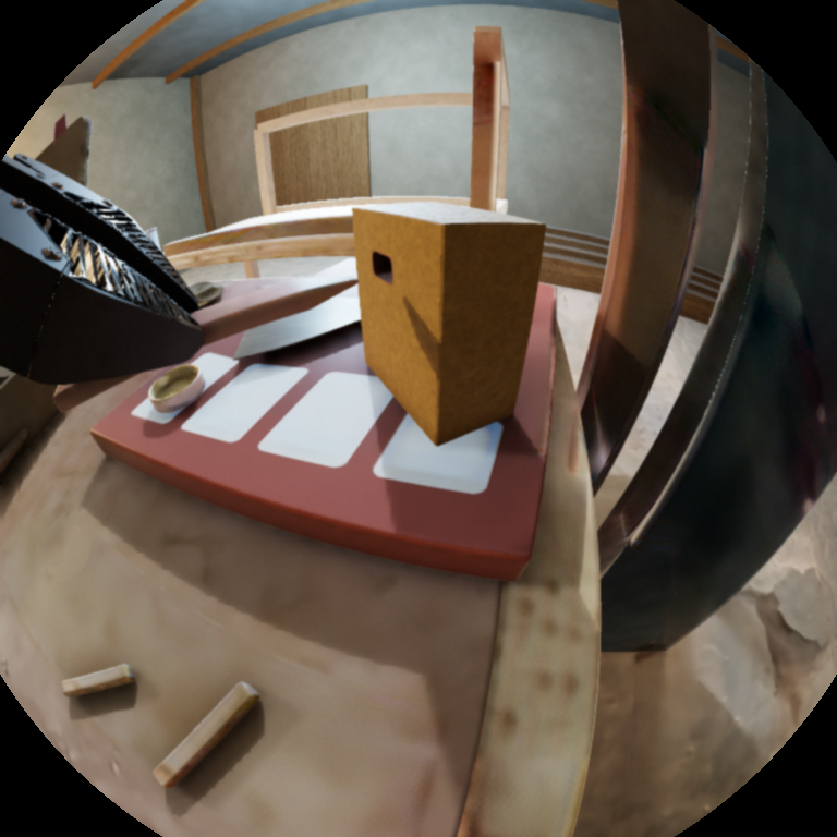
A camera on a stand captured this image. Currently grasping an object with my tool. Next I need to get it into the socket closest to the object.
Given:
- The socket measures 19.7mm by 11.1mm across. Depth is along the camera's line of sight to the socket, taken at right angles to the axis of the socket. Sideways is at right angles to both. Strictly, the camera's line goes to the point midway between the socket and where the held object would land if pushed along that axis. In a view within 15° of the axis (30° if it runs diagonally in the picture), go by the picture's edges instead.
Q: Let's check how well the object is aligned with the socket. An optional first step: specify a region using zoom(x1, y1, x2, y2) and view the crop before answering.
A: zoom(140, 150, 410, 420)
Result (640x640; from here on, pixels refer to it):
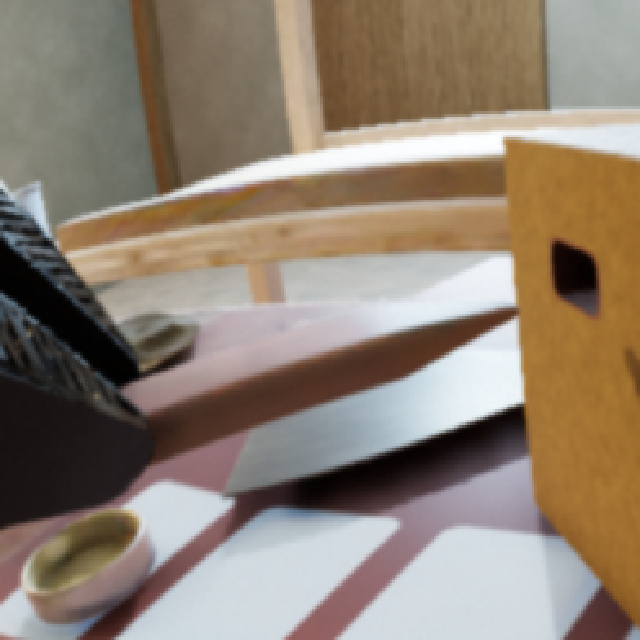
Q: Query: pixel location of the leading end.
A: (515, 308)
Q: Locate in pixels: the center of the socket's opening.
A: (573, 276)
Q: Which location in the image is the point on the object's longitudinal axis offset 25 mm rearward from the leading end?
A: (368, 346)
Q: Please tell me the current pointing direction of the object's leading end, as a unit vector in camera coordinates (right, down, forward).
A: [0.83, -0.37, 0.42]
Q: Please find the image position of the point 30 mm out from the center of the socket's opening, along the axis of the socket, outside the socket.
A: (408, 310)
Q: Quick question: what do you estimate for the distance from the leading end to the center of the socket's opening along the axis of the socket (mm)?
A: 14.2 mm
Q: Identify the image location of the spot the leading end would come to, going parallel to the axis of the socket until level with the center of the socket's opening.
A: (595, 293)
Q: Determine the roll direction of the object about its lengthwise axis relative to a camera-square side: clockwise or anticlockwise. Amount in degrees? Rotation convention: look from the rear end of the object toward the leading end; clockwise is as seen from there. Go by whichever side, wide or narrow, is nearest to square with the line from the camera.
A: Clockwise, 23.8 degrees
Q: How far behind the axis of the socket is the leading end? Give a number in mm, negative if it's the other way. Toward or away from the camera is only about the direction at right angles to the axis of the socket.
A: -8.2
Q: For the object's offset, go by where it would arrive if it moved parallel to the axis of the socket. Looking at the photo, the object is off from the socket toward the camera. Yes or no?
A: Yes
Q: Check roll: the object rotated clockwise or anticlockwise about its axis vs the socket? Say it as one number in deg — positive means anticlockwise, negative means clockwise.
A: -5.5
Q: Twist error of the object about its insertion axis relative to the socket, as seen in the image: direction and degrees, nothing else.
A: clockwise 5.5°
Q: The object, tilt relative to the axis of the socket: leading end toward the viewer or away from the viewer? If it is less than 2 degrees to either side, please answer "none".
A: Away
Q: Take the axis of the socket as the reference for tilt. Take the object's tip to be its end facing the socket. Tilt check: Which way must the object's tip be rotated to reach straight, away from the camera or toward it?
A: The tip must be rotated 4.8° toward the camera.
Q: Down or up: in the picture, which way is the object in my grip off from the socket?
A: down
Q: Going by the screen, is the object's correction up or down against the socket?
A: The correction is up on the screen.
